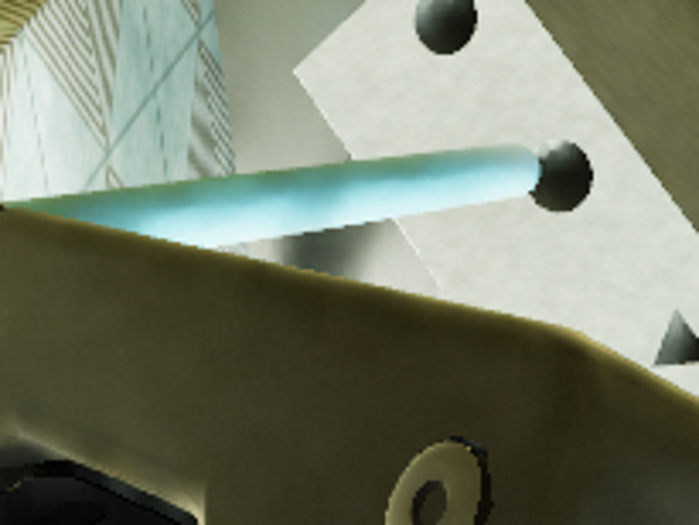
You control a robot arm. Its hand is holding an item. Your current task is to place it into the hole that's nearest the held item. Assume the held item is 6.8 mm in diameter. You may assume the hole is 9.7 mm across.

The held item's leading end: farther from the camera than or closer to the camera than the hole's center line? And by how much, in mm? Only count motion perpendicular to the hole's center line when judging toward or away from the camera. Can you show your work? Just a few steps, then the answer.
Leading end at (517, 169), hole at (558, 176)
Gap along the axis ≈ 15.8 mm
Pushed straight in, it lands at (573, 170)
Its miss has a component of 14.7 px closer to the camera
Scale that way ≈ 7.13 px/mm
Offset = 14.7 / 7.13 = 2.1 mm
So: closer, 2.1 mm

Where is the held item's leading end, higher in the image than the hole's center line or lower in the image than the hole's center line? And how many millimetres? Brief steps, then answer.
Leading end at (517, 169), hole at (558, 176)
Gap along the axis ≈ 15.8 mm
Pushed straight in, it lands at (573, 170)
Its miss has a component of 6.3 px up in the image
Scale that way ≈ 7.69 px/mm
Offset = 6.3 / 7.69 = 0.8 mm
So: higher, 0.8 mm

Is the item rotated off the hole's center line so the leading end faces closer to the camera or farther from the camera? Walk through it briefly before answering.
If it were straight, the item would be seen about 27° from end-on
It's seen about 23° from end-on
Its rear end leans 27 - 23 = 4° closer to the camera, so its leading end points farther from the camera
So: farther
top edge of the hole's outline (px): (558, 139)
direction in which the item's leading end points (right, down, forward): [0.58, -0.02, 0.81]
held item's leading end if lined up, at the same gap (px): (502, 175)
